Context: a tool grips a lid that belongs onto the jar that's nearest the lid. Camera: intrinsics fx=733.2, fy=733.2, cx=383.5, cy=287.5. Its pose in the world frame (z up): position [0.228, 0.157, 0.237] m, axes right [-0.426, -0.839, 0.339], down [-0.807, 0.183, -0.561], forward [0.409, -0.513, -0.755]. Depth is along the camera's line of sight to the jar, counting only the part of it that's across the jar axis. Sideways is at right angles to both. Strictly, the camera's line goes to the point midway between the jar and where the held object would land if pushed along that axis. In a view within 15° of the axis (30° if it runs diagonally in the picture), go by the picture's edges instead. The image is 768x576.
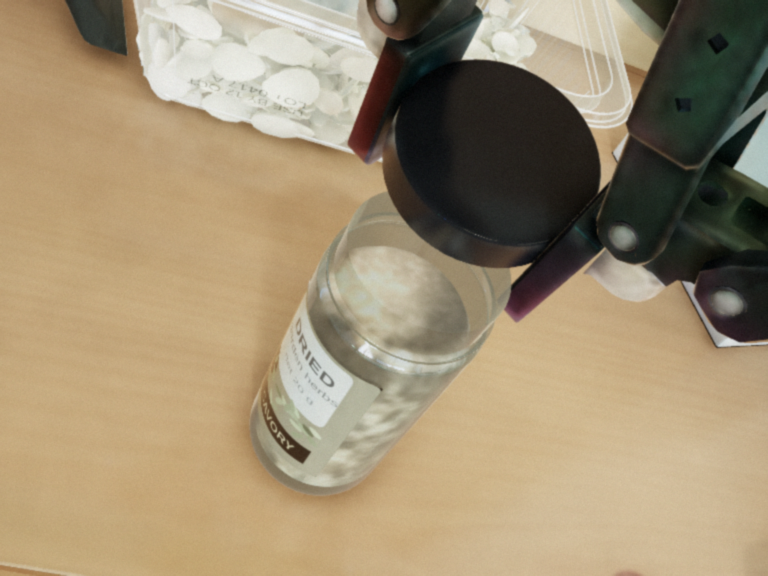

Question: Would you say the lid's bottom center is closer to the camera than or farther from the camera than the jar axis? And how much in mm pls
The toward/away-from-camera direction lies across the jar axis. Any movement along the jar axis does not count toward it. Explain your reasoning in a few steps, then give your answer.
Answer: Bottom at (482, 174), jar at (431, 256)
Gap along the axis ≈ 8.8 mm
Pushed straight on, it lands at (464, 201)
Its miss has a component of 63.7 px farther from the camera
Scale that way ≈ 3.24 px/mm
Offset = 63.7 / 3.24 = 19.7 mm
Answer: farther, 19.7 mm
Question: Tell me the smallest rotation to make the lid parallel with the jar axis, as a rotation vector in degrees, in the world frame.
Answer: [12, 9, 0]
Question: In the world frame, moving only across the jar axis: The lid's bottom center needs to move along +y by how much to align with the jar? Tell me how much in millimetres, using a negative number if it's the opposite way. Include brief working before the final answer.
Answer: Move right ≈ 0.5 mm, along [-0.81, -0.59, 0.00]
Move farther from the camera ≈ -19.6 mm, along [0.59, -0.81, 0.00]
y: 0.5 × -0.59 + -19.6 × -0.81 = 15.6 mm
Answer: +15.6
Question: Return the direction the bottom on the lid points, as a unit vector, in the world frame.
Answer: [0.16, -0.20, -0.97]
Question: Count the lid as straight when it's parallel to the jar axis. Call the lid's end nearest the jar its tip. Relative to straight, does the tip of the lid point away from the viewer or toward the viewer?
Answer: away
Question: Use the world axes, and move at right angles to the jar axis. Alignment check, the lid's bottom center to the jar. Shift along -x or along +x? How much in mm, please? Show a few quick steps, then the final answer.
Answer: Move right ≈ 0.5 mm, along [-0.81, -0.59, 0.00]
Move farther from the camera ≈ -19.6 mm, along [0.59, -0.81, 0.00]
x: 0.5 × -0.81 + -19.6 × 0.59 = -12.0 mm
Answer: -x, 12.0 mm
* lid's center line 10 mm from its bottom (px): (500, 148)
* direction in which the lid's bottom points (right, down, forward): [-0.23, 0.38, 0.90]
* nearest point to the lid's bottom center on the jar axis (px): (449, 229)
